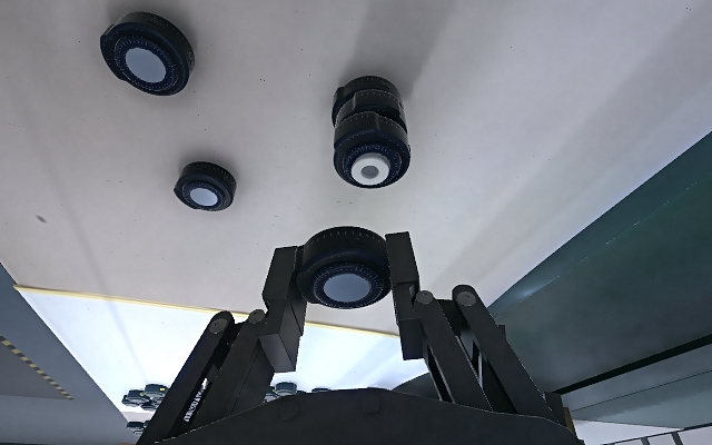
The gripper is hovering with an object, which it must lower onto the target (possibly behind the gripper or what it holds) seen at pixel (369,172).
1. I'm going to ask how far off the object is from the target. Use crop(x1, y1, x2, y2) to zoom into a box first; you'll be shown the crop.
crop(240, 140, 470, 370)
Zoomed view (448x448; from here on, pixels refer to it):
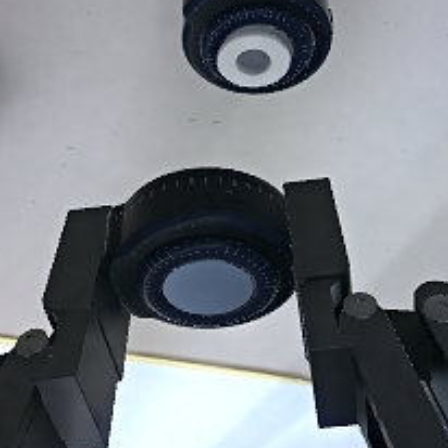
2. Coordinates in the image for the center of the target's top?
(253,63)
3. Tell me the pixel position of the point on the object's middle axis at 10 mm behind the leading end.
(202,278)
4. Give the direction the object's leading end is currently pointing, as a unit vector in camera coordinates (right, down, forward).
[-0.02, -0.69, 0.72]
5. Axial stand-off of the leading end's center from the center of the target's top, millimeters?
37 mm
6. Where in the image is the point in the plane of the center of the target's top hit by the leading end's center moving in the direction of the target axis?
(207,71)
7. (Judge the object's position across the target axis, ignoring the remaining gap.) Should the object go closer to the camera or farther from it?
Closer
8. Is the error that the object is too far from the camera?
Yes
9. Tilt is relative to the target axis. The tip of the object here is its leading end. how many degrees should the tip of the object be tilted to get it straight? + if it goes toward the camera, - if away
+8°
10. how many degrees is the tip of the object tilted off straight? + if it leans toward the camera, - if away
-8°
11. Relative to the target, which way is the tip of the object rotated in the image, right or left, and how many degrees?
Left, 2 degrees
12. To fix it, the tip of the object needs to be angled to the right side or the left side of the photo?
It needs to be angled to the right side.
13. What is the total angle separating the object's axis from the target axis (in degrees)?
8°
